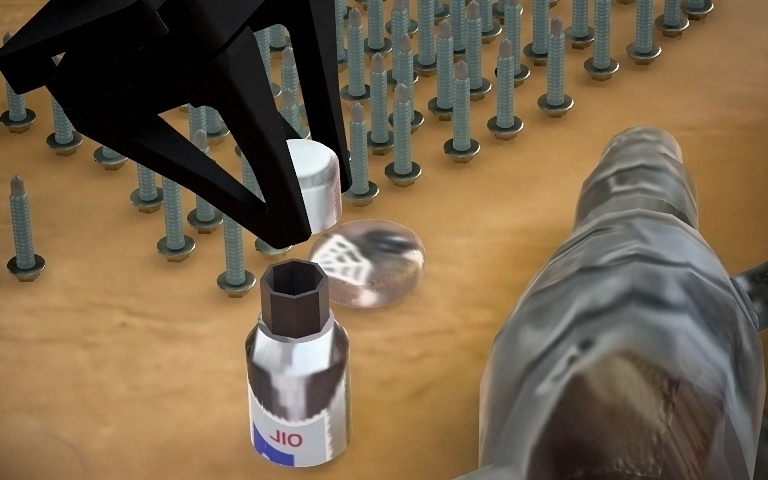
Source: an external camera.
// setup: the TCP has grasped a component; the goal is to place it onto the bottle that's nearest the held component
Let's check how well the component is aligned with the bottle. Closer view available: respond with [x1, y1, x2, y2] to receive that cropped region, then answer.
[210, 130, 410, 330]
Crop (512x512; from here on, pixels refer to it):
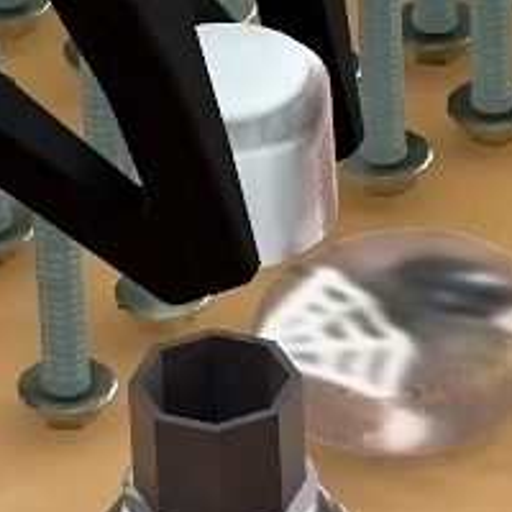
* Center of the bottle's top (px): [215, 379]
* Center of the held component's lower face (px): [229, 209]
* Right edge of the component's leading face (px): [338, 204]
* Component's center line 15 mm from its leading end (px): [224, 109]
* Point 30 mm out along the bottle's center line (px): [205, 182]
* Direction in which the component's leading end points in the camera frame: [0.02, 0.81, 0.59]
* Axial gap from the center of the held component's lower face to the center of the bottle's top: 26.2 mm
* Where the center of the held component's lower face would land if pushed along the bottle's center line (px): [237, 380]
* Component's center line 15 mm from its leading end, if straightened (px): [224, 109]
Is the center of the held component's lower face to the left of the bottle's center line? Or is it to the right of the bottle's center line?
Right
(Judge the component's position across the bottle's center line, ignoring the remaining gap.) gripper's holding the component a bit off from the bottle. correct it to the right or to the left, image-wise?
to the left
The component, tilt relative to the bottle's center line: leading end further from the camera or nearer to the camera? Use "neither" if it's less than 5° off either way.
neither
